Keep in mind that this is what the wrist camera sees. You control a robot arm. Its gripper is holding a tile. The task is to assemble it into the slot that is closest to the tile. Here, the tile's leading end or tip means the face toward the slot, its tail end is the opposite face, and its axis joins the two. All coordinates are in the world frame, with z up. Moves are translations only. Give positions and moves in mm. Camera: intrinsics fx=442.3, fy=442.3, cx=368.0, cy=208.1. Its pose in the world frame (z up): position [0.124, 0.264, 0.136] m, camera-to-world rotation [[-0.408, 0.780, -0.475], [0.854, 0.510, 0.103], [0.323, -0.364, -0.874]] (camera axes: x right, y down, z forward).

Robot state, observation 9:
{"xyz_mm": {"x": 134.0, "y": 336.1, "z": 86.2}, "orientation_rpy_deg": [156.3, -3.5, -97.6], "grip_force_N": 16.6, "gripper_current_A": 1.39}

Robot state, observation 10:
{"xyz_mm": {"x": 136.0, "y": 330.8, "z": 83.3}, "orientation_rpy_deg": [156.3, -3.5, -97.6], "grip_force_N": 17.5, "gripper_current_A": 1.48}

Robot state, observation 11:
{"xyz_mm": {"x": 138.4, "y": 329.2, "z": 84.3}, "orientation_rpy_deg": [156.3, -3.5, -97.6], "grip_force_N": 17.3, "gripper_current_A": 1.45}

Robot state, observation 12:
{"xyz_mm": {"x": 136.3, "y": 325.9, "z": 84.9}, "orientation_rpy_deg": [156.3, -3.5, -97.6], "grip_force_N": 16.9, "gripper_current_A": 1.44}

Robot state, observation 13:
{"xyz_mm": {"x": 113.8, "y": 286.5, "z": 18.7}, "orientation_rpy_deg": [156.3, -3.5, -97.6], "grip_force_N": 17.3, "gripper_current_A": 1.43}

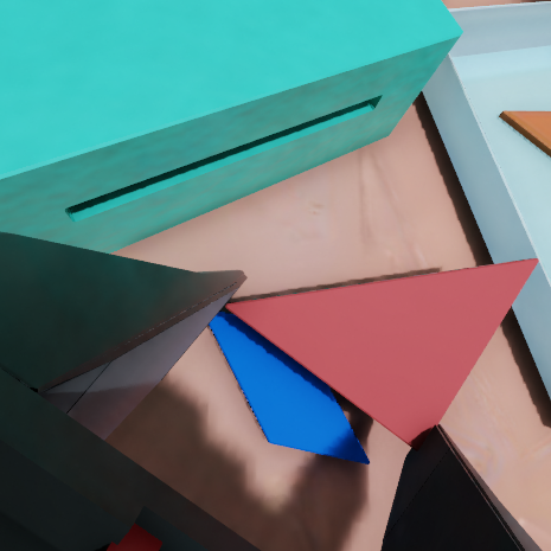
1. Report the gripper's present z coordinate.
18.7 mm
